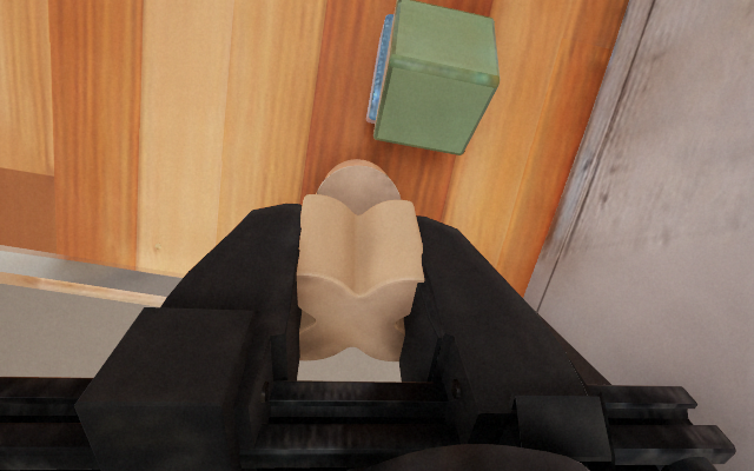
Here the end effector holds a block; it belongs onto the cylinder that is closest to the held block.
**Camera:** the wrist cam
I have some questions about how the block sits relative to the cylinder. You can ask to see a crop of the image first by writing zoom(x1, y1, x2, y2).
zoom(200, 120, 460, 380)
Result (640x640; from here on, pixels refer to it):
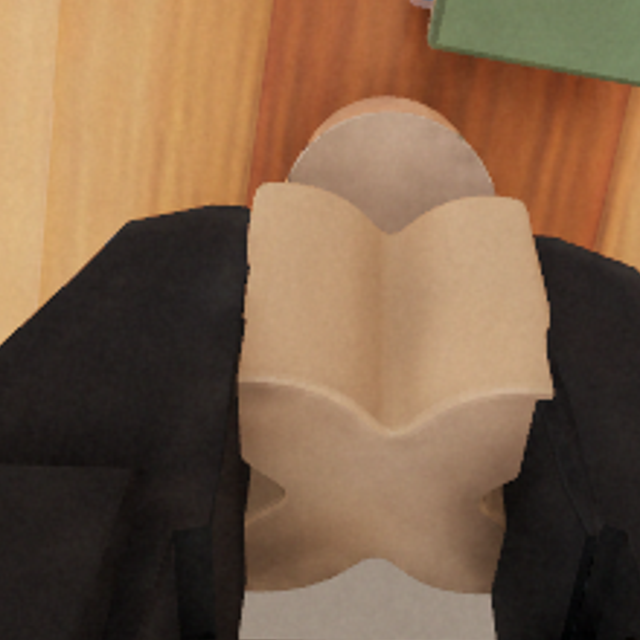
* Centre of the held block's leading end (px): [384, 295]
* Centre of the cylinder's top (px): [389, 221]
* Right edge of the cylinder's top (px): [499, 220]
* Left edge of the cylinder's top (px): [278, 223]
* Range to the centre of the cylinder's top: 12.2 cm
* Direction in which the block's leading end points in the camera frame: [-0.05, -0.61, 0.79]
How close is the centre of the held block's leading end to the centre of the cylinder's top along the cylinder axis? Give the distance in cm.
Can't tell exactly when looking along the axis: probably 2.70 to 4.00 cm. A side view would help.
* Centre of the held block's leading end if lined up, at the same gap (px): [395, 289]
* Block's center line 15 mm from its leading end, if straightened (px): [385, 345]
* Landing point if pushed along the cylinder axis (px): [381, 225]
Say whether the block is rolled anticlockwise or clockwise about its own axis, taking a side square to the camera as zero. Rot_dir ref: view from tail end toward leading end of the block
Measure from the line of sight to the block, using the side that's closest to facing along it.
Clockwise
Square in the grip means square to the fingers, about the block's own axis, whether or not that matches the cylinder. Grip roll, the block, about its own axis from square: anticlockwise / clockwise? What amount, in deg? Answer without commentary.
0°
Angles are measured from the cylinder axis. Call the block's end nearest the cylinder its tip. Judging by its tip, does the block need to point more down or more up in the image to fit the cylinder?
down
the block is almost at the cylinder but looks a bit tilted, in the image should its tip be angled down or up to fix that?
its tip should be angled down.
